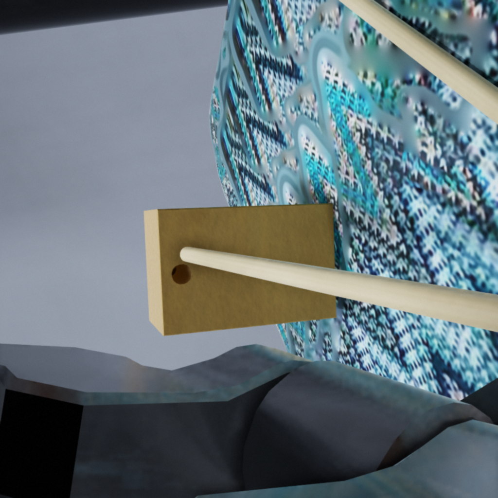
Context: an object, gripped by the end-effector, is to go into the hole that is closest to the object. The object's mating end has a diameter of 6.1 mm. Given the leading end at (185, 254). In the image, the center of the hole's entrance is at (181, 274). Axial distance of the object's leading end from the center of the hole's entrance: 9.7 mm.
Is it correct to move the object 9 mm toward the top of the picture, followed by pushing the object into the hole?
No. That move goes the wrong way. Swing the object's rear end 11.3° to the left, pivoting on its leading end. Shift the object 9 mm toward the bottom of the picture. Then slide it straight in.
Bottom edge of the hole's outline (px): (181, 284)
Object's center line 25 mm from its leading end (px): (213, 259)
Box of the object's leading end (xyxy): [179, 246, 192, 261]
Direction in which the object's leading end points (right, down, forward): [-0.50, -0.07, 0.86]
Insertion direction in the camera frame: [-0.32, -0.05, 0.95]
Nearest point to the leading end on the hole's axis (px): (186, 276)
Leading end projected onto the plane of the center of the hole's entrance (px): (180, 252)
